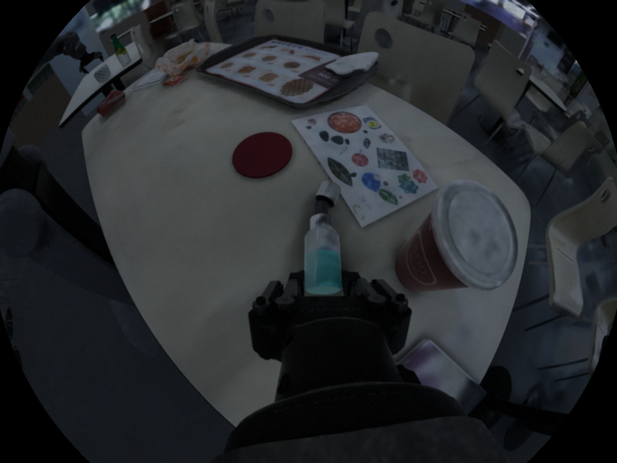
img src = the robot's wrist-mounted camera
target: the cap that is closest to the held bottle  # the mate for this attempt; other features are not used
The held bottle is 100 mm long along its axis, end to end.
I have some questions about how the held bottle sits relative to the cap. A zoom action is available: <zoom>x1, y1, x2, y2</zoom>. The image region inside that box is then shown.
<zoom>270, 160, 370, 260</zoom>
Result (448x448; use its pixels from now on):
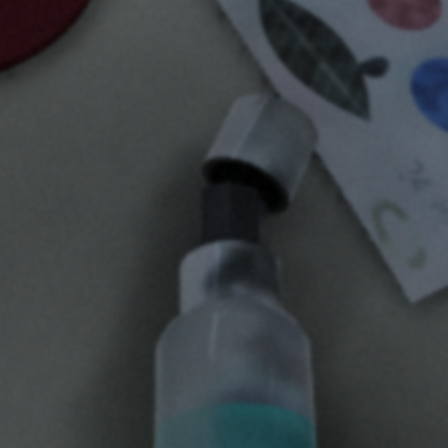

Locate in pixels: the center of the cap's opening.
[245, 186]

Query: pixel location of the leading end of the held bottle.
[228, 204]

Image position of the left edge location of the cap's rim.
[208, 168]

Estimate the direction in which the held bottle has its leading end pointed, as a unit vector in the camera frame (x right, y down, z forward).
[0.00, -0.87, 0.49]

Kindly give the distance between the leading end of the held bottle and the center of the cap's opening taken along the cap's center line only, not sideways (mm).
6.9 mm

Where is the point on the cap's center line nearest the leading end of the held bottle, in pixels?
[235, 207]

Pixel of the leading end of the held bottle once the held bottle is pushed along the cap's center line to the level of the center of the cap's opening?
[238, 183]

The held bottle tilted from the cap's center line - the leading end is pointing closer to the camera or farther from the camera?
Farther

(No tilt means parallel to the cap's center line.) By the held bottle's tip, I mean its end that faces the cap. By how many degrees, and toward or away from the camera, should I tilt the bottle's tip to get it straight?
13 degrees, toward the camera.

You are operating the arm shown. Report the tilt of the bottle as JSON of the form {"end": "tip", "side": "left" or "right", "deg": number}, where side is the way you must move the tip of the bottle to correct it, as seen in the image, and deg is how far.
{"end": "tip", "side": "right", "deg": 22}

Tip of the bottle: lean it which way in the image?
Right
